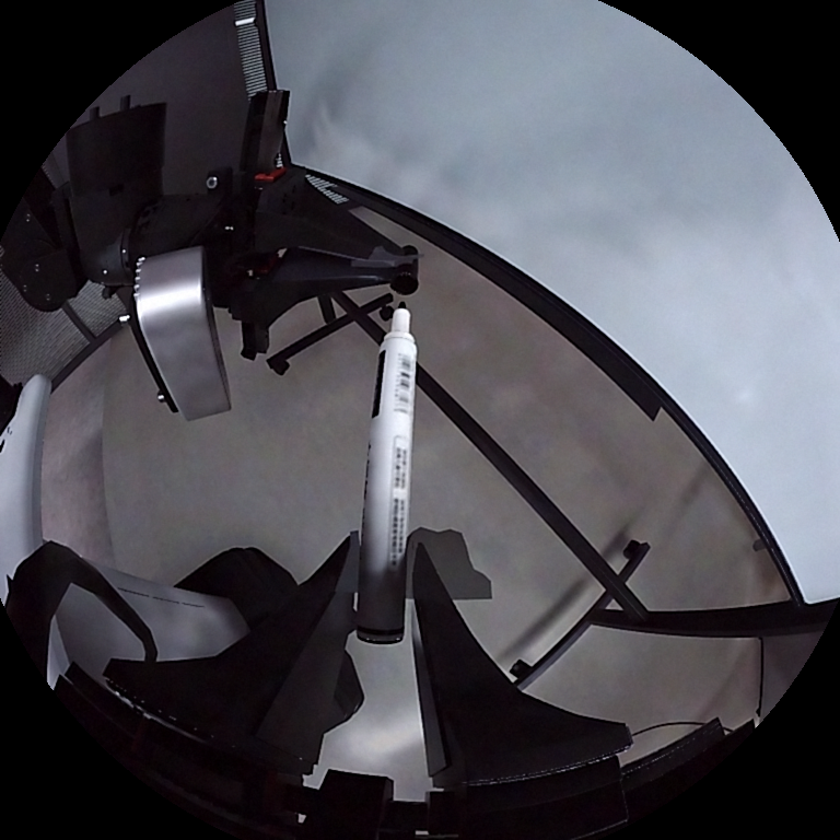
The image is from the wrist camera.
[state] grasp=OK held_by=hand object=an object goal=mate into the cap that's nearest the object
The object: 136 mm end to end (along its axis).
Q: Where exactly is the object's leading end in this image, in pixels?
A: (402, 301)

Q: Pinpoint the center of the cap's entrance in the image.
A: (404, 284)

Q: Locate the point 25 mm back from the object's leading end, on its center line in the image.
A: (398, 344)

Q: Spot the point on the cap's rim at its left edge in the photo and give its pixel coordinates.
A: (393, 283)

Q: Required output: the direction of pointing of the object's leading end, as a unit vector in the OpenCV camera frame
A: [0.04, -0.92, 0.39]

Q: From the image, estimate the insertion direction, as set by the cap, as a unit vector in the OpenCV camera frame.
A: [0.03, -0.84, 0.54]

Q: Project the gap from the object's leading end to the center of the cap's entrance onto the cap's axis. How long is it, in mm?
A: 20 mm

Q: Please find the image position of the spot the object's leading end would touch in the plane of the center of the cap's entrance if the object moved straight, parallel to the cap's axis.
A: (405, 279)

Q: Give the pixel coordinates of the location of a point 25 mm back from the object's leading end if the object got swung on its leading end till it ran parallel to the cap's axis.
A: (398, 337)

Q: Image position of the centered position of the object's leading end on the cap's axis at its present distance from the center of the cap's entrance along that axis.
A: (401, 307)

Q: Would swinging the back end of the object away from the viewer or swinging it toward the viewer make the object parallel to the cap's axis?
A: toward

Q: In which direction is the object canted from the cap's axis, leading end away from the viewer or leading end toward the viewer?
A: toward

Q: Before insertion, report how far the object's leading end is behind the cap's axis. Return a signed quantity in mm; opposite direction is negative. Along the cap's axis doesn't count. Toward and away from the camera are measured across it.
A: -3
